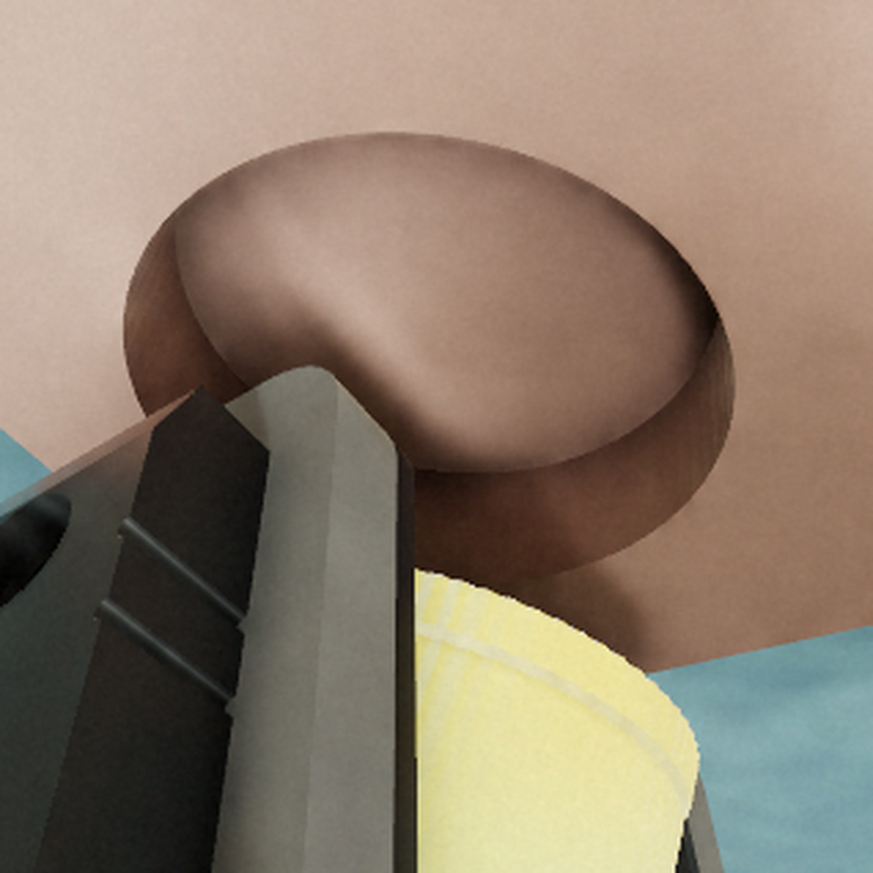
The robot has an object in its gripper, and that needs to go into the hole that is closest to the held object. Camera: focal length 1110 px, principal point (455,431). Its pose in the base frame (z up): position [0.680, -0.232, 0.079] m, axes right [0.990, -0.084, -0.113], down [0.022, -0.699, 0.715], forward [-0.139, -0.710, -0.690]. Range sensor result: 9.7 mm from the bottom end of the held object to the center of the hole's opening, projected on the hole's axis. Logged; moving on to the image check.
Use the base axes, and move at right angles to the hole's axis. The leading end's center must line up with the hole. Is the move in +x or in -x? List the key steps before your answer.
Move right ≈ -4.0 mm, along [0.98, -0.19, 0.00]
Move away from the camera ≈ -15.2 mm, along [-0.19, -0.98, 0.00]
x: -4.0 × 0.98 + -15.2 × -0.19 = -1.0 mm
Answer: -x
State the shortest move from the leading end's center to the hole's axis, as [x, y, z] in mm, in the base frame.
[-1.0, 15.6, 0.0]
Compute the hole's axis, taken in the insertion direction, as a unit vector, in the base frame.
[0.00, 0.00, -1.00]
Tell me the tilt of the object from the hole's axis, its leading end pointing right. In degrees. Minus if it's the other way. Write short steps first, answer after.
Leading end at (444,697)
10 mm back along its center line: (390,859)
If it were straight, that would be at (423,858)
The difference has a component of 31.5 px left
At about 18.1 px/mm, that's 31.5 / 18.1 = 1.7 mm
Its back end leans asin(1.7 / 10) = 10° that way, so its leading end points right
Answer: 10
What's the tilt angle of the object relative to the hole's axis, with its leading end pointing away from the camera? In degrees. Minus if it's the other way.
-8
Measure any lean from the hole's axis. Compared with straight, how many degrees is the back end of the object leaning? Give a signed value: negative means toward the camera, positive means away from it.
+8°
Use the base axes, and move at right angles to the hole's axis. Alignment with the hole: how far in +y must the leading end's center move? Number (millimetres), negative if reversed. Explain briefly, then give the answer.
Move right ≈ -4.0 mm, along [0.98, -0.19, 0.00]
Move away from the camera ≈ -15.2 mm, along [-0.19, -0.98, 0.00]
y: -4.0 × -0.19 + -15.2 × -0.98 = 15.7 mm
Answer: 15.7
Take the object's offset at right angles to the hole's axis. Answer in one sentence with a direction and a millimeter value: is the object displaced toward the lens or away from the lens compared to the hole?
It is displaced 15.2 mm away from the lens.
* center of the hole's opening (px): (423,401)
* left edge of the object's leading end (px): (210,618)
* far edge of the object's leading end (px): (432,778)
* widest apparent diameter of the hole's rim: 617 px
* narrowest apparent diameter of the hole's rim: 442 px
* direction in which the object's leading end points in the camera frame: [0.30, -0.77, 0.57]
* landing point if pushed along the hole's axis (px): (462,569)
